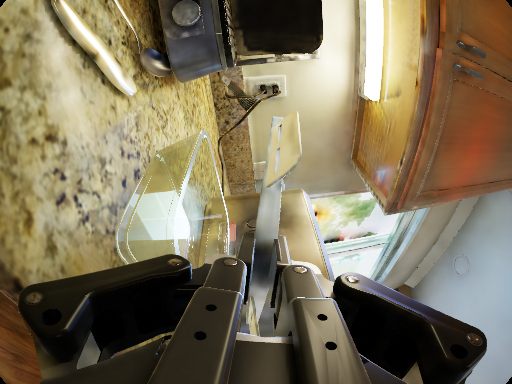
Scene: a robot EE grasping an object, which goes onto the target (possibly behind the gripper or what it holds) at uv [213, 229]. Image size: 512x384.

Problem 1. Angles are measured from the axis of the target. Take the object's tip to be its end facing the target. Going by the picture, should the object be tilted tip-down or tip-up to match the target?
tip-down
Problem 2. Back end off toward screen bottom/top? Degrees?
Toward screen bottom, 13.3°
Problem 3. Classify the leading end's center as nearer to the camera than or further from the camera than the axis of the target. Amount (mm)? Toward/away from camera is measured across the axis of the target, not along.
Can't tell exactly from this view: somewhere between 9.0 mm nearer and 10.0 mm further. A closer look or another angle would help.
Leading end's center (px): (259, 224)
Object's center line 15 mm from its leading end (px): (274, 226)
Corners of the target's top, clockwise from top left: (205, 119), (229, 222), (228, 330), (164, 250)
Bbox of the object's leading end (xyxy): [245, 106, 274, 327]
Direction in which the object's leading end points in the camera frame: [-0.99, -0.12, 0.05]
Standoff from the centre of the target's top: 46.8 mm
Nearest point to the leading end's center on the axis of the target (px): (259, 224)
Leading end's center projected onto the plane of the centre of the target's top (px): (213, 228)
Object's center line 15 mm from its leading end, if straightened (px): (274, 222)
